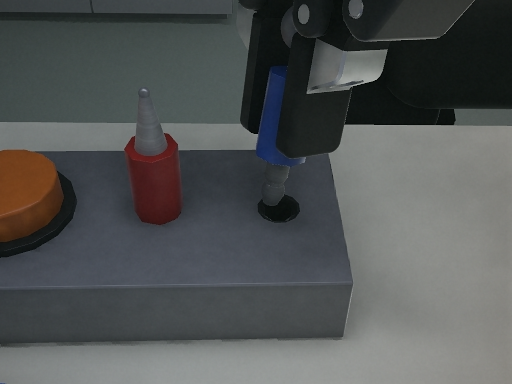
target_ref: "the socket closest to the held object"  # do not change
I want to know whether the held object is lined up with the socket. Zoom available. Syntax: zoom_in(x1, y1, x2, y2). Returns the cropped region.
zoom_in(210, 150, 330, 270)
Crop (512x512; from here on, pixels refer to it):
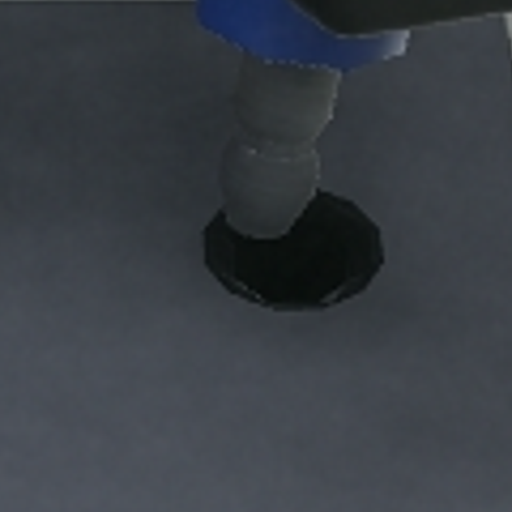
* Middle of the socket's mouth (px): (292, 246)
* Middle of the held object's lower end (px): (256, 226)
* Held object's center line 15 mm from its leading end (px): (290, 58)
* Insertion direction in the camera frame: [-0.01, 0.75, 0.67]
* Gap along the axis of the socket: 6.7 mm
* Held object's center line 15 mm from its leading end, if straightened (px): (262, 82)
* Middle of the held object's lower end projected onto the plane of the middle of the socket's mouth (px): (254, 286)
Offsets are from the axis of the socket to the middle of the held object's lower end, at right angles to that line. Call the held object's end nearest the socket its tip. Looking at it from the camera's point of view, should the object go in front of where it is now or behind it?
behind
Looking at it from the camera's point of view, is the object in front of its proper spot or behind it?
front
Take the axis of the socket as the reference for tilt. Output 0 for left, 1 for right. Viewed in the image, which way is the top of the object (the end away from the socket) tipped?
1
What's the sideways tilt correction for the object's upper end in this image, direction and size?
Left, 8.0°
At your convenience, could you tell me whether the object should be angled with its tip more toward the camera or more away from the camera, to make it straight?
Away
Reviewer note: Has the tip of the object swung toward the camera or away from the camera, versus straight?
The tip has swung 15.1° toward the camera.
